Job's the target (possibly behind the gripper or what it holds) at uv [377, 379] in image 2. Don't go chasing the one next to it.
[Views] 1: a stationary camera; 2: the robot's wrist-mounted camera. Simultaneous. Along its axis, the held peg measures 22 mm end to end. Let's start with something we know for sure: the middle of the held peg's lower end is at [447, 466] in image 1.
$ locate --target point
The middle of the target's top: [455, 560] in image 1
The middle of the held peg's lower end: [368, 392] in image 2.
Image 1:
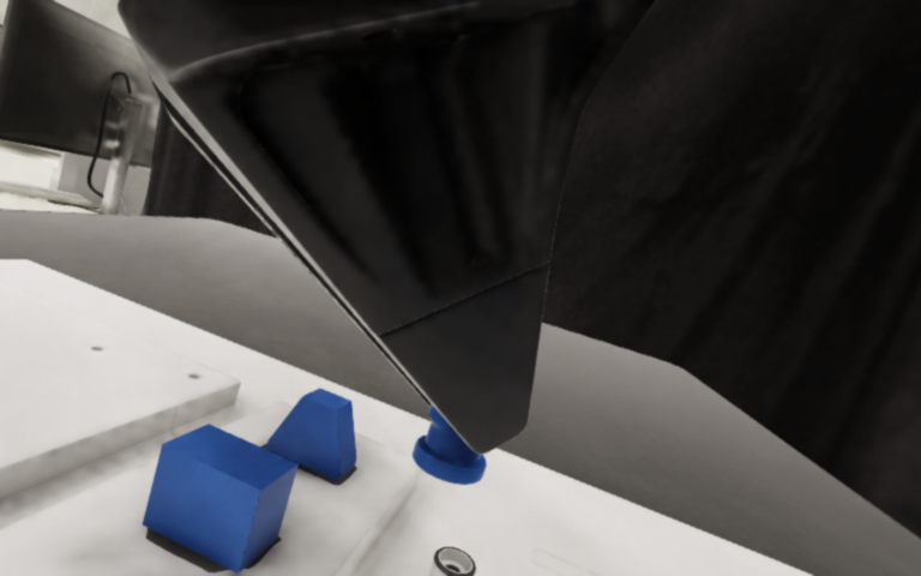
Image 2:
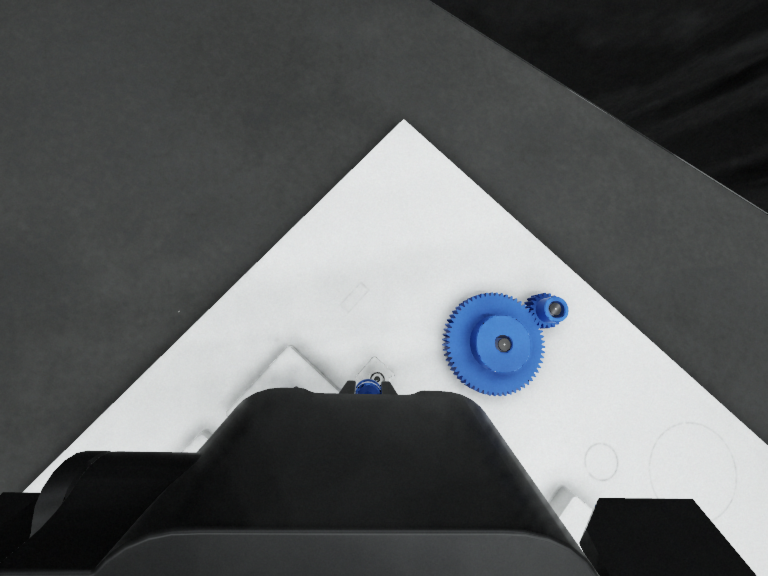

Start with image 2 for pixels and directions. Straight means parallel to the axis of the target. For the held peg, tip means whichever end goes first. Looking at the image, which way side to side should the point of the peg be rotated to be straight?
Left
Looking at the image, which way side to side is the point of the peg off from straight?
Right
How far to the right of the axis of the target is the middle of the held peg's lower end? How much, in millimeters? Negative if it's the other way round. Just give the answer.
-6.0
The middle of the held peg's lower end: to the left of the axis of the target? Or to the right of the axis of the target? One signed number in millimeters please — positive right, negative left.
-6.0
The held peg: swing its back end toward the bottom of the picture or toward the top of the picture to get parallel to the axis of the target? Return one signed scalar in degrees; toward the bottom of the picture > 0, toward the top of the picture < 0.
2
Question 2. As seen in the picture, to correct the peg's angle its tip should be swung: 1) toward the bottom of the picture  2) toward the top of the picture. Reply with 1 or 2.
2
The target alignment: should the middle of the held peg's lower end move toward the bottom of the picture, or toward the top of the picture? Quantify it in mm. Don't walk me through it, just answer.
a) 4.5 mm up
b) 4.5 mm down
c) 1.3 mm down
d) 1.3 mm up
a
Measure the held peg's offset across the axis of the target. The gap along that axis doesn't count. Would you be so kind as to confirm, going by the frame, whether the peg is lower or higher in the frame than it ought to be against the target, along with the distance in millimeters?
Lower, 4.5 mm
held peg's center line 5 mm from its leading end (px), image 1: [454, 442]
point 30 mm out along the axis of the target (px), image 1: [504, 416]
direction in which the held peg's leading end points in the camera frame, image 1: [-0.30, 0.95, 0.06]
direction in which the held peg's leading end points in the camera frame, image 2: [-0.04, 0.17, 0.99]
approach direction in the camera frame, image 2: [-0.10, 0.14, 0.99]
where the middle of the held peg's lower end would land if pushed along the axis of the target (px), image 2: [366, 388]
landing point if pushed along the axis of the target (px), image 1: [422, 540]
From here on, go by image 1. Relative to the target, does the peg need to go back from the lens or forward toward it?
Forward toward the lens, 2.0 mm.
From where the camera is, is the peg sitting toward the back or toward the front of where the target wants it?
back
